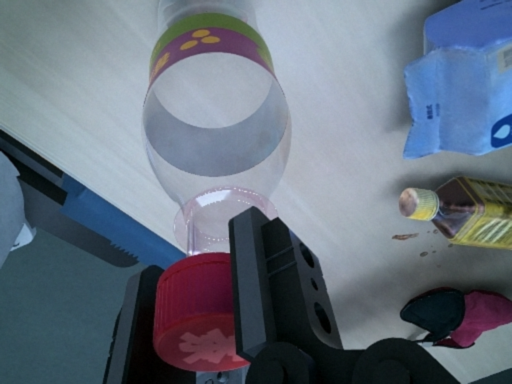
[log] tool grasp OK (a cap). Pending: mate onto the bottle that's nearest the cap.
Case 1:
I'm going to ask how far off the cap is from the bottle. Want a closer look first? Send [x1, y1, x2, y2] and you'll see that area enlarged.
[90, 124, 350, 384]
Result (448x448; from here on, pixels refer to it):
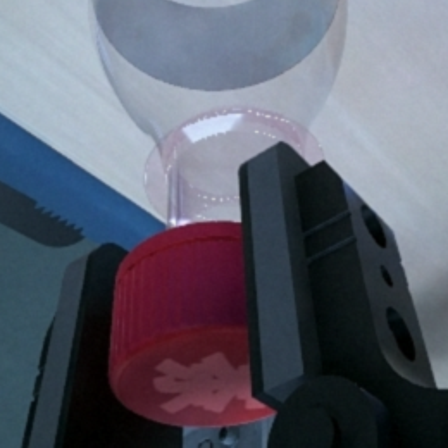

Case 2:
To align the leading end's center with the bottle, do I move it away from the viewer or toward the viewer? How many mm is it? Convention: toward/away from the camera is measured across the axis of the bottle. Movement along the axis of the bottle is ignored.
Away, 2.9 mm

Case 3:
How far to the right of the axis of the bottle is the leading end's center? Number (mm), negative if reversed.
-4.8

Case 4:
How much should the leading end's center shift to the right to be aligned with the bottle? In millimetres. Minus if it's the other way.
4.8
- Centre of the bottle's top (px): (242, 246)
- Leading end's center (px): (214, 281)
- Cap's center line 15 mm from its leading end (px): (216, 375)
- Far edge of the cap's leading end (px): (219, 332)
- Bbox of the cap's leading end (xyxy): [115, 220, 310, 333]
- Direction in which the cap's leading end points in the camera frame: [-0.10, -0.67, 0.74]
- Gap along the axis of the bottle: 8.4 mm
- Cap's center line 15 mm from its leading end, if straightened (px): (219, 374)
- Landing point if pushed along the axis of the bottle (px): (212, 238)
